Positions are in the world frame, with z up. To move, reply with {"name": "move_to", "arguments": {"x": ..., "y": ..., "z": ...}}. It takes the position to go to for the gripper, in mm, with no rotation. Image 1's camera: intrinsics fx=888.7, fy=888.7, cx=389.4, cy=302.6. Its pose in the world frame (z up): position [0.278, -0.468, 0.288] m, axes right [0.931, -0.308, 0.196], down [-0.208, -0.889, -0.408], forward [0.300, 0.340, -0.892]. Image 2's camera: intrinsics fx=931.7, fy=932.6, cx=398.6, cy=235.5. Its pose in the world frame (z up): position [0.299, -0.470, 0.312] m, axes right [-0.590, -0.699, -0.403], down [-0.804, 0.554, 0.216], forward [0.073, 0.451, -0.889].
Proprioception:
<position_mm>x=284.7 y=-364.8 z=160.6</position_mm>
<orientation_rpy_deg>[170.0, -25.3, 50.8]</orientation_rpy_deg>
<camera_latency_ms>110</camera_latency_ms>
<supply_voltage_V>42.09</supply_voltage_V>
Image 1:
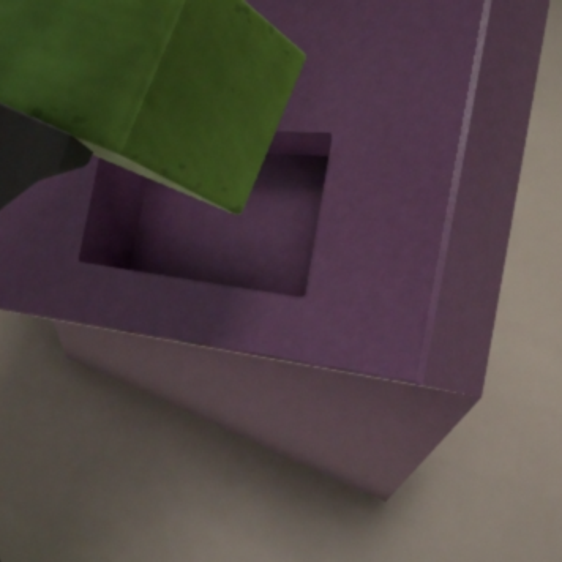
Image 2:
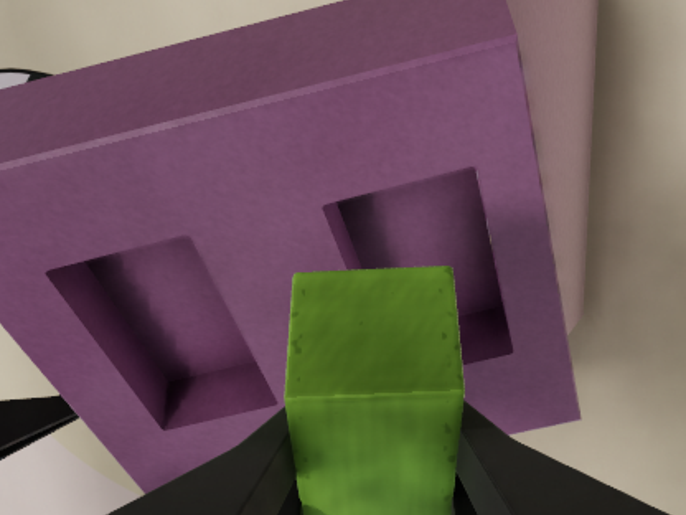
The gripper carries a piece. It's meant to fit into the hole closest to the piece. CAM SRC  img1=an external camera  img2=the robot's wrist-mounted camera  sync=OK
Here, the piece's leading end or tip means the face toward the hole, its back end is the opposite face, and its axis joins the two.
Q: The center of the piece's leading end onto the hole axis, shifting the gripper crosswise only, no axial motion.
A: {"name": "move_to", "arguments": {"x": 269.0, "y": -364.9, "z": 146.6}}
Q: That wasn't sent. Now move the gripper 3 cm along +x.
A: {"name": "move_to", "arguments": {"x": 314.7, "y": -364.8, "z": 160.6}}
